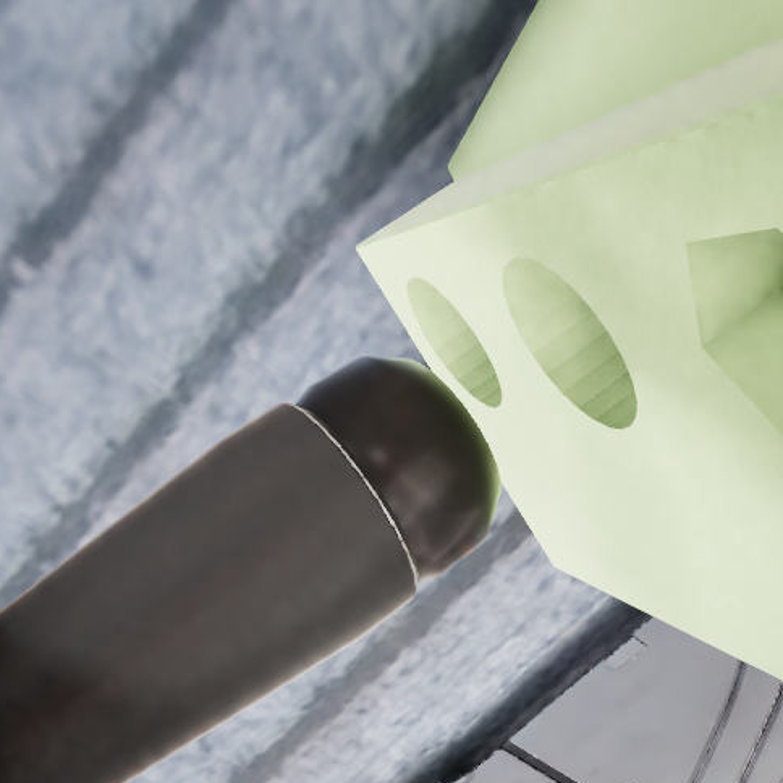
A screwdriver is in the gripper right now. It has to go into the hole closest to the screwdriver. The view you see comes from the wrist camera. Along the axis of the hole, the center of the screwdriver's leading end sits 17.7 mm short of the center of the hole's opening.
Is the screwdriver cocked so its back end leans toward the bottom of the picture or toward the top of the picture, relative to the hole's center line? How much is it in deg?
0.9° up
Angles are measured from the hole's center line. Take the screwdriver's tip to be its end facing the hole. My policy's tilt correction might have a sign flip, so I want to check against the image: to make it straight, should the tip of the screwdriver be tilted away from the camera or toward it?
The tip should be tilted toward the camera.
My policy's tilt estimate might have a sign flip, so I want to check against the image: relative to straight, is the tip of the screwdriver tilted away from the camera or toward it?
The tip is tilted away from the camera.
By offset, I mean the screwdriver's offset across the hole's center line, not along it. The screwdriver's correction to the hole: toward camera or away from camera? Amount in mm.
Away from camera, 11.5 mm.
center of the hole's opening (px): (566, 345)
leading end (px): (458, 422)
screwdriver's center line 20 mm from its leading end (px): (282, 544)
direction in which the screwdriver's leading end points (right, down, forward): [0.78, -0.54, 0.32]
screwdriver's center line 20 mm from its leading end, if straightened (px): (282, 549)
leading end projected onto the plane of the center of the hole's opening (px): (601, 319)
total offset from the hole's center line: 11.5 mm
